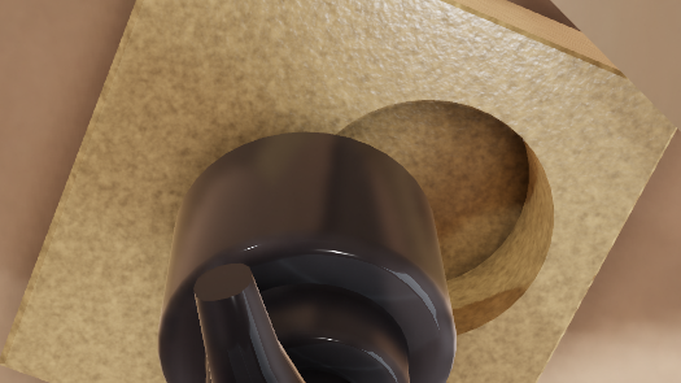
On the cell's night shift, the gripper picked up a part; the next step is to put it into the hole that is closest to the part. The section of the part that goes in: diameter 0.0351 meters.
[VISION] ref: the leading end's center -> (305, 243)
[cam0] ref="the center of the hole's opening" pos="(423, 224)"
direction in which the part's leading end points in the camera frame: [-0.01, -0.50, 0.87]
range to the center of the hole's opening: 16.3 cm
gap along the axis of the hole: 1.58 cm
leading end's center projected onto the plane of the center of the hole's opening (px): (303, 198)
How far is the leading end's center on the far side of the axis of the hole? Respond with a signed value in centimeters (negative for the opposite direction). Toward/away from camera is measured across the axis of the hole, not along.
-0.71
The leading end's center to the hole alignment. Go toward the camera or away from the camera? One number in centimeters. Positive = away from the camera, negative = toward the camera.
0.71
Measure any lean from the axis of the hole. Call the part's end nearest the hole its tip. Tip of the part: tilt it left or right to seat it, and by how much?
Left by 2°
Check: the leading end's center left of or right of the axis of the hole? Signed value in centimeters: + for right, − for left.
-1.70
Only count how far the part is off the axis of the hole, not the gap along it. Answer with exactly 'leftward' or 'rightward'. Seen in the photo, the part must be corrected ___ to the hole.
rightward
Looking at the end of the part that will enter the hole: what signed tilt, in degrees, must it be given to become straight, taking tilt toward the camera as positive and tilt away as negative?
-12°
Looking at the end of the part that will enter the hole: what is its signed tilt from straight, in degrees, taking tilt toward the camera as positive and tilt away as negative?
12°
